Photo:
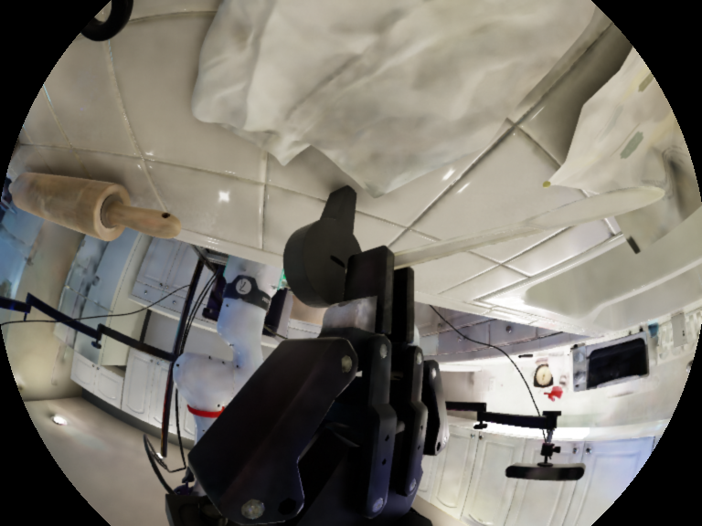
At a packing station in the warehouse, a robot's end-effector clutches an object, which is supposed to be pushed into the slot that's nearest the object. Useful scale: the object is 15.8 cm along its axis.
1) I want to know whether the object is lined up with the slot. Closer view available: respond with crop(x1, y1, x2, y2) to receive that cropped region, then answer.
crop(310, 190, 440, 320)
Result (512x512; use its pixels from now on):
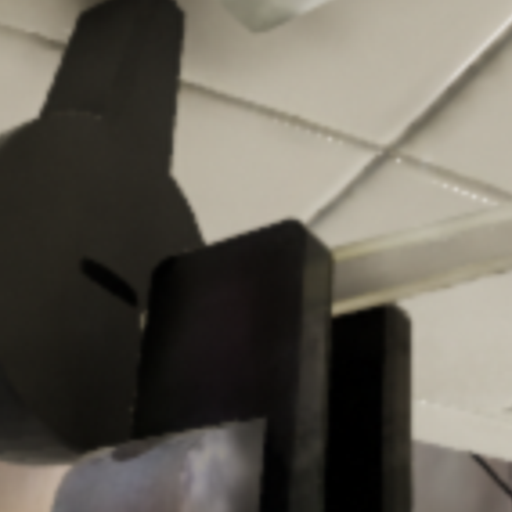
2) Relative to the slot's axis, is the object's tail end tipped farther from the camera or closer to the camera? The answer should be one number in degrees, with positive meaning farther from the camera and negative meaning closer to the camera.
0
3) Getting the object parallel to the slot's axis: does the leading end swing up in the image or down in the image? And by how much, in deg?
Up, 1°
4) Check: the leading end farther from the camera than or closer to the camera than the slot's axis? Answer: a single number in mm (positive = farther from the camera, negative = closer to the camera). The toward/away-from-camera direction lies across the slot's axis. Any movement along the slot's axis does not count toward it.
+2.3
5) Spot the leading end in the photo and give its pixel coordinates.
(145, 328)
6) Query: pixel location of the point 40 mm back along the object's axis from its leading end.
(417, 263)
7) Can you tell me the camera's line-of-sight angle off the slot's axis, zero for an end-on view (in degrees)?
49°
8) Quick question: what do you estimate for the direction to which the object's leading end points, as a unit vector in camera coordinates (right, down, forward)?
[-0.76, 0.20, 0.62]
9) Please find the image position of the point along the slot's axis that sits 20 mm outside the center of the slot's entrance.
(232, 251)
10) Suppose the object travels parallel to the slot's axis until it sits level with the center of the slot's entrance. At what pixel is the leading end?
(133, 330)
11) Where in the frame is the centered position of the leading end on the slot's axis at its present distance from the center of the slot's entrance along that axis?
(122, 278)
